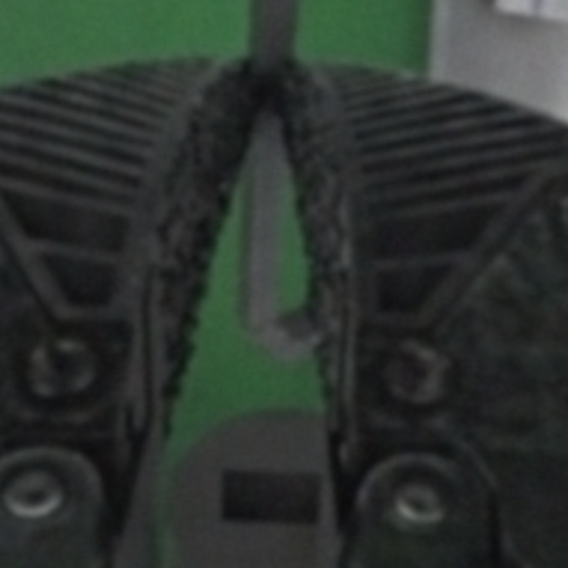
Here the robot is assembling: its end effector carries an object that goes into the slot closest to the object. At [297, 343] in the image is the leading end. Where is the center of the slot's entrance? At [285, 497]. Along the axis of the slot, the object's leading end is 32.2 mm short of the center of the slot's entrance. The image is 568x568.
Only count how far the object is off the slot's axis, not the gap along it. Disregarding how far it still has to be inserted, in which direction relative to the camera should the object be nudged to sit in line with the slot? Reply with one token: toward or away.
toward

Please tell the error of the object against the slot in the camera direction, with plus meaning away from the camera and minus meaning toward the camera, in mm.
+3.6 mm

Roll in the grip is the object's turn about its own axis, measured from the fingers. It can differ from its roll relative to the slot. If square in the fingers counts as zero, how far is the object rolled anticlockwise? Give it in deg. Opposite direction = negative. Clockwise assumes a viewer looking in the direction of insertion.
26

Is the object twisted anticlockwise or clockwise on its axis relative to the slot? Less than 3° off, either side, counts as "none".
Anticlockwise

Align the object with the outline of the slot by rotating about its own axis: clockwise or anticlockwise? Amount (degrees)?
26° clockwise
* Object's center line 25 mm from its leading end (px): [307, 217]
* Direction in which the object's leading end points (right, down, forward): [-0.09, 0.80, 0.59]
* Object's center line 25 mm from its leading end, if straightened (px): [308, 218]
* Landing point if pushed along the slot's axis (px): [284, 478]
